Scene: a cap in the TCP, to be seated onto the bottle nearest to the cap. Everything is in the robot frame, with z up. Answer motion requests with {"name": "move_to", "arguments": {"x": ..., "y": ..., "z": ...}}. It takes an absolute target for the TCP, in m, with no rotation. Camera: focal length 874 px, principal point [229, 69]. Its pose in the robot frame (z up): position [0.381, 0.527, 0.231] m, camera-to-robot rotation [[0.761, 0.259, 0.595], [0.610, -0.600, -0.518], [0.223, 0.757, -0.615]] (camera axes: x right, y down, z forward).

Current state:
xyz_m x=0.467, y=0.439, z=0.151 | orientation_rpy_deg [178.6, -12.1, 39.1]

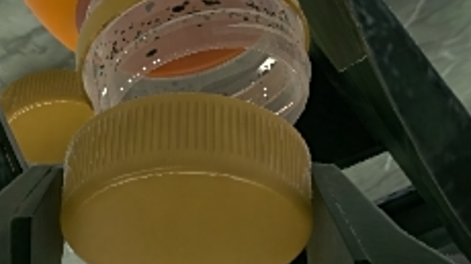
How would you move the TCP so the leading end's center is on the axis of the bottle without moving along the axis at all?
{"name": "move_to", "arguments": {"x": 0.466, "y": 0.447, "z": 0.151}}
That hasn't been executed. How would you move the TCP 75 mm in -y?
{"name": "move_to", "arguments": {"x": 0.467, "y": 0.364, "z": 0.151}}
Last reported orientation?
[178.6, -12.1, 39.1]
